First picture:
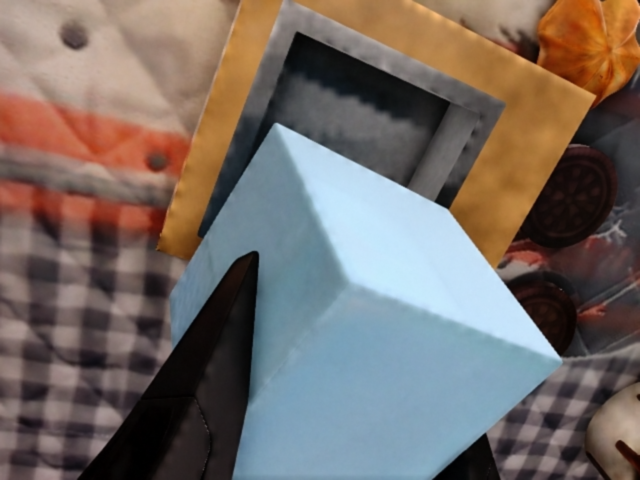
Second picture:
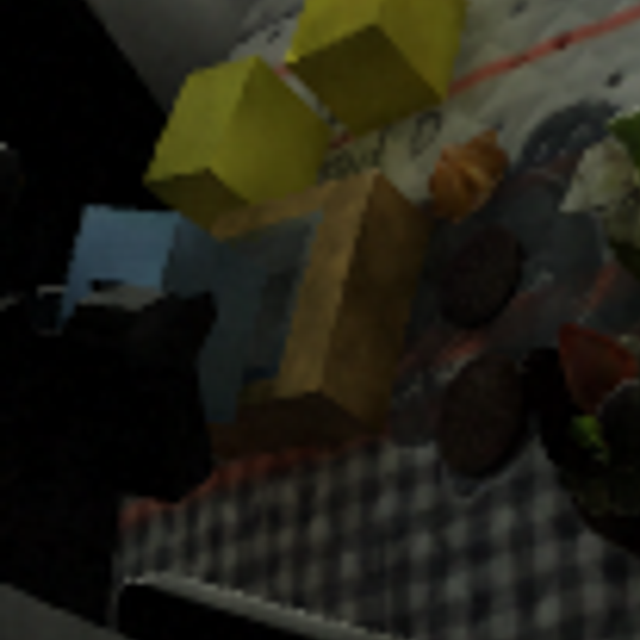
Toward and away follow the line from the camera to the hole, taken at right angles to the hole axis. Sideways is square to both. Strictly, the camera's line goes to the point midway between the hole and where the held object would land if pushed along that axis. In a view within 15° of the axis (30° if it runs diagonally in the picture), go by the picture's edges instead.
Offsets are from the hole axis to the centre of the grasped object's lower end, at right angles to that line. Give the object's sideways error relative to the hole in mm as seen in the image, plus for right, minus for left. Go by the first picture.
-22 mm
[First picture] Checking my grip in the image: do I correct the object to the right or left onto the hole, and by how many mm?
Right, 22 mm
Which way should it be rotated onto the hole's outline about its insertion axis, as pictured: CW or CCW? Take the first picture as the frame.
CCW
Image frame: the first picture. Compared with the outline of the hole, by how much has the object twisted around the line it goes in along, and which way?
Clockwise, 8°.
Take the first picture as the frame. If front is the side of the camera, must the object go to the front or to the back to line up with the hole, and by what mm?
To the front, 11 mm.
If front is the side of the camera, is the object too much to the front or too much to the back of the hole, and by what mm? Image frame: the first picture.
Too much to the back, 11 mm.
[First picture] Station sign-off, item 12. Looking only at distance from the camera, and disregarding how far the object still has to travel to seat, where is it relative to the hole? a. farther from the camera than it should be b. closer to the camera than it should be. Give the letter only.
a
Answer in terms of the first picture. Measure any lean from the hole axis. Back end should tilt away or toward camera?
toward
